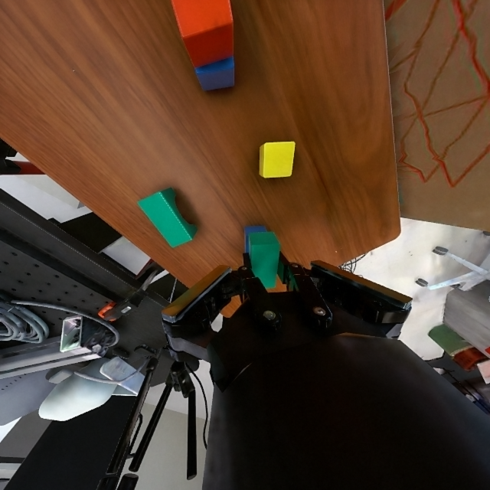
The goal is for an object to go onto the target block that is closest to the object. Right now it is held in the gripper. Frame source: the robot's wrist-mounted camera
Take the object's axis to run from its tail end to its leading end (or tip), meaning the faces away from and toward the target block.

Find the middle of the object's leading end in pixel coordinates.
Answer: (260, 253)

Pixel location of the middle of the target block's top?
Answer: (256, 255)

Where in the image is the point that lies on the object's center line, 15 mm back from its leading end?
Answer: (262, 261)

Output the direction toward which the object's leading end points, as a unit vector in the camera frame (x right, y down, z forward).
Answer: [-0.05, -0.51, 0.86]

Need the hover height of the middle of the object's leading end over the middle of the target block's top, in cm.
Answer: 0.97 cm

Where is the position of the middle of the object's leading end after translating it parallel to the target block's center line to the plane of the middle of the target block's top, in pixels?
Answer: (259, 249)

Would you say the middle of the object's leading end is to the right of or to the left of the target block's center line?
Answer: right

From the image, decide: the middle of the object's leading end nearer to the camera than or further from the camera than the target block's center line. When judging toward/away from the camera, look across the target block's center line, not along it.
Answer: nearer

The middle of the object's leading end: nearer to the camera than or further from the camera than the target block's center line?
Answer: nearer

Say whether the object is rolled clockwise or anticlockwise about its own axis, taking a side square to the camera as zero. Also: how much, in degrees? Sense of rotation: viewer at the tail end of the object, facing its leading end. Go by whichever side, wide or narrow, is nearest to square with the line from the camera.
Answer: clockwise, 14 deg
